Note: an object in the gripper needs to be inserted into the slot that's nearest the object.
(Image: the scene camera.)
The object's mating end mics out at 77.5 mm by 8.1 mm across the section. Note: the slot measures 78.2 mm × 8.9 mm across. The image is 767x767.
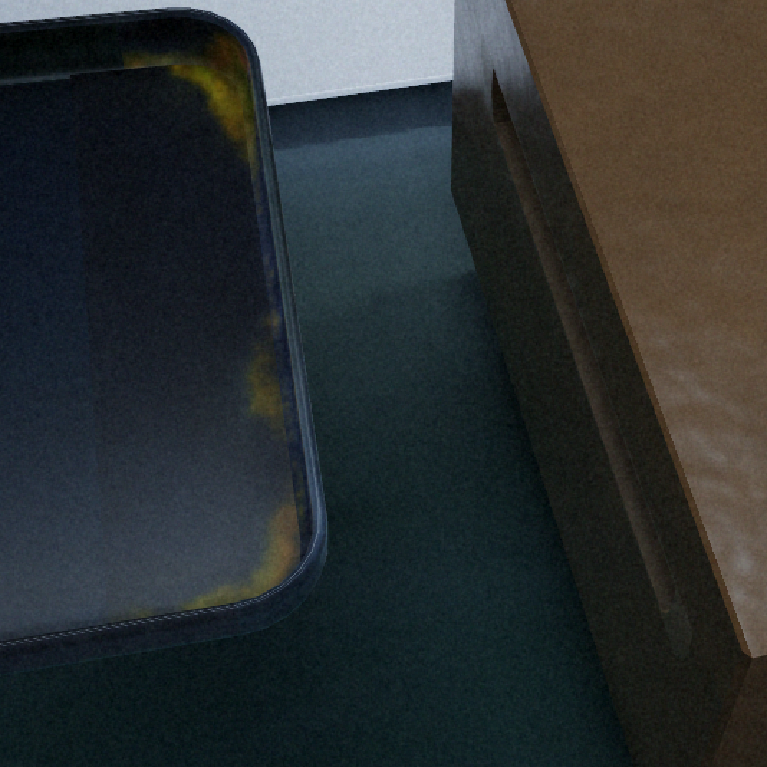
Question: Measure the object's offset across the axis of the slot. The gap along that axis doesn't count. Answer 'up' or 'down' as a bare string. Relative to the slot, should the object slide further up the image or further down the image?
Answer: down
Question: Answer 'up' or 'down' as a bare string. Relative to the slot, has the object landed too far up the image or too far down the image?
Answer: up
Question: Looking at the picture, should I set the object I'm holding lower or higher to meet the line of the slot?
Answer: lower
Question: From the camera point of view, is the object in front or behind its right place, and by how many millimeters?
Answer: In front, 15.1 mm
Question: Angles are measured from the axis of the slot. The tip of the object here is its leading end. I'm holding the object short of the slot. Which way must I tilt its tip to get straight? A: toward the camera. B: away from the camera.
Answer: B
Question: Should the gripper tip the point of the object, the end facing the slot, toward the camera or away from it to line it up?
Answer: Away from it
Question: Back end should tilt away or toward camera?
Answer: toward
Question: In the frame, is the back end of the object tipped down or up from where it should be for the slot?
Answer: up
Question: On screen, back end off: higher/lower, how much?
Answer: Higher, 2°
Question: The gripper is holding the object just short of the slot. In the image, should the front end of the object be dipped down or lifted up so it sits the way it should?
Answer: up
